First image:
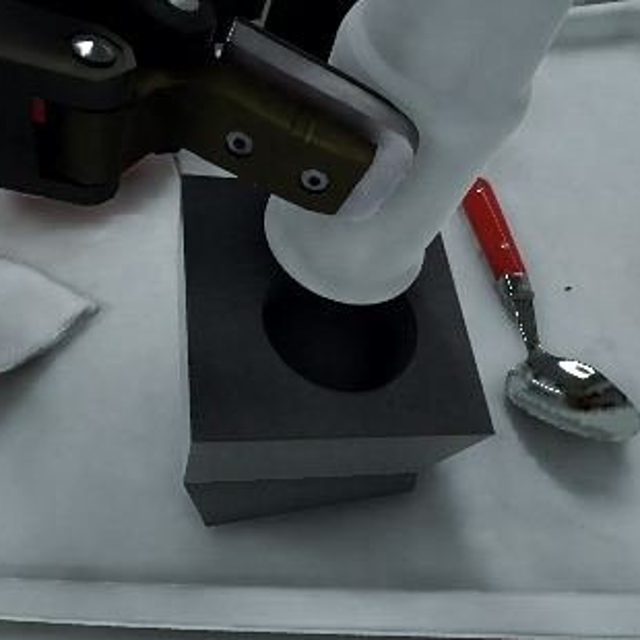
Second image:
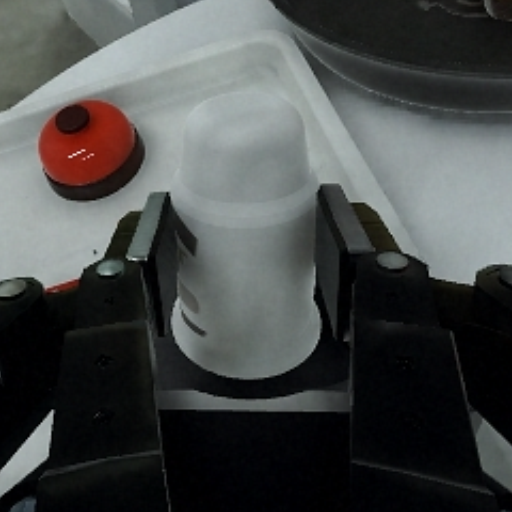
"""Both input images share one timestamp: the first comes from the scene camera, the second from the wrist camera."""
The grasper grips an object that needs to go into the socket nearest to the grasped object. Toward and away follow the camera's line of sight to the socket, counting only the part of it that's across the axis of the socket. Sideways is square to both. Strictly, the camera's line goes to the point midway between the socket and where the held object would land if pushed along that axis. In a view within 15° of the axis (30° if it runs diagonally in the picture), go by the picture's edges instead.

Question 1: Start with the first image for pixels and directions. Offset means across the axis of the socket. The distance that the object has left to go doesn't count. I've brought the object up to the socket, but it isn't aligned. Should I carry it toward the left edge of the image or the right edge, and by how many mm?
The right edge, 11 mm
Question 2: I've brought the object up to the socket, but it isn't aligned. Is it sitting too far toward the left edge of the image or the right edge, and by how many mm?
The left edge, 11 mm
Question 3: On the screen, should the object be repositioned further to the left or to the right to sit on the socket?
It should be repositioned further to the right.
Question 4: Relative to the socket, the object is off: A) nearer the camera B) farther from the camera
B
